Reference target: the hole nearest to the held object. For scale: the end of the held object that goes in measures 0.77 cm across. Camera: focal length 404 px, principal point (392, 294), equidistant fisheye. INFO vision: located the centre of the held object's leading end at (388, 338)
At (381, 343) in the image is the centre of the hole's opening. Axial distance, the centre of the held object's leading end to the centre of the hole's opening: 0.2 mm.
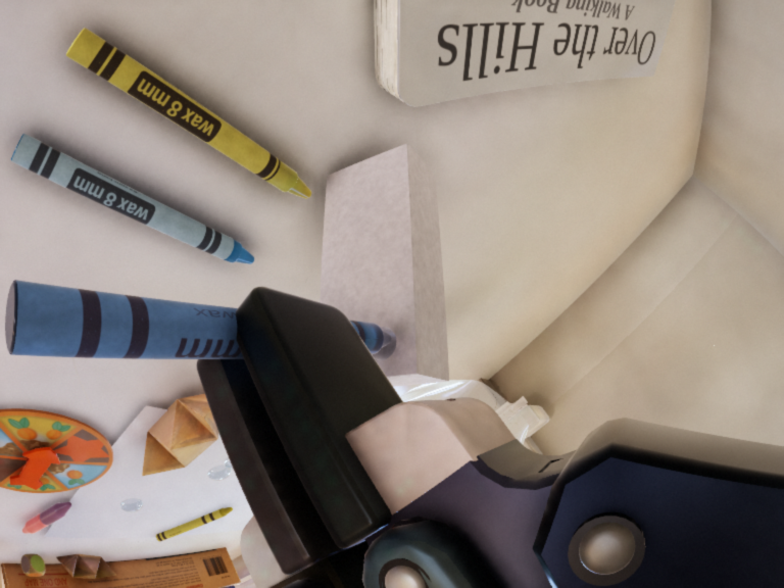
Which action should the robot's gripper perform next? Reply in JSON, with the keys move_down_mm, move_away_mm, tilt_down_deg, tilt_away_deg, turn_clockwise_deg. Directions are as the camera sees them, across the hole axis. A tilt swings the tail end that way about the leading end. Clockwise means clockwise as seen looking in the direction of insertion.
{"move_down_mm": 1.7, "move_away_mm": 1.6, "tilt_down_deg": -9, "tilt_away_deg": 7, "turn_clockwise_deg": 0}
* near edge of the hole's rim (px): (395, 348)
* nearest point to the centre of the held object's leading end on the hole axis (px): (381, 343)
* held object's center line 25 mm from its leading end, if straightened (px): (326, 316)
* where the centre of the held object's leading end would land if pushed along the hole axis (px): (388, 339)
